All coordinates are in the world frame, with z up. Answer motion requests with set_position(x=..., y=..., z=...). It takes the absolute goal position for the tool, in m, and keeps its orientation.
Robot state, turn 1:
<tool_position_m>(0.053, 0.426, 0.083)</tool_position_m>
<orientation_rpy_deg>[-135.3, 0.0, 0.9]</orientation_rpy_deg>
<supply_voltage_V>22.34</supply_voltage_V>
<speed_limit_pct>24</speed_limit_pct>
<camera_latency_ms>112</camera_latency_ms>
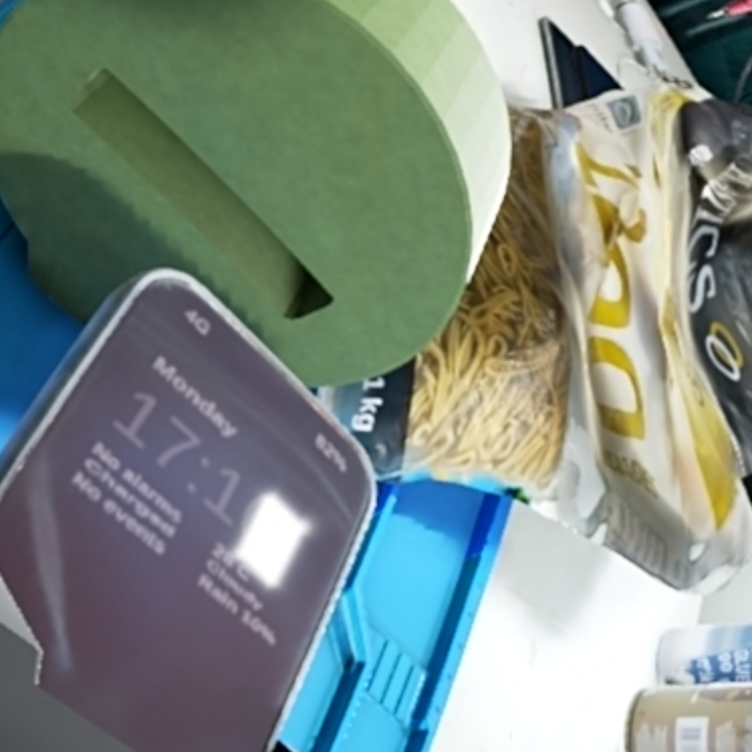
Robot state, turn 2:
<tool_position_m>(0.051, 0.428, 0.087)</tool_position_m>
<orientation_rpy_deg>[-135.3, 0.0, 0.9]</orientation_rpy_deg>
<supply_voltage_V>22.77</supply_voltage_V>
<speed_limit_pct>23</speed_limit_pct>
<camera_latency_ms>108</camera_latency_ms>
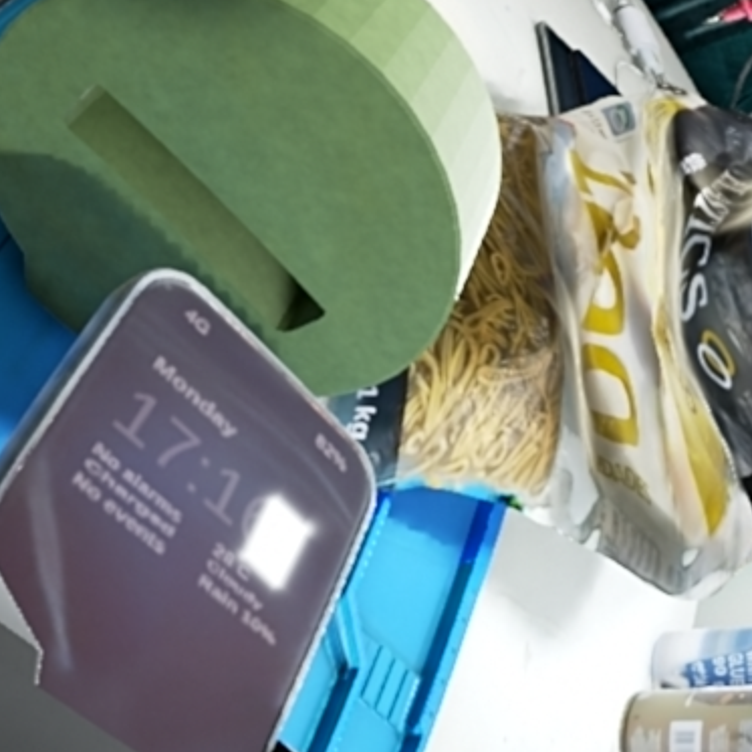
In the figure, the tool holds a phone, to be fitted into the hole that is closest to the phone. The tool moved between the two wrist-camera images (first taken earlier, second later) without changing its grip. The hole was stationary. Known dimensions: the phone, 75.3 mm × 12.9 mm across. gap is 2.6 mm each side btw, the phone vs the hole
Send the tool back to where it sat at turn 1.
set_position(x=0.053, y=0.426, z=0.083)
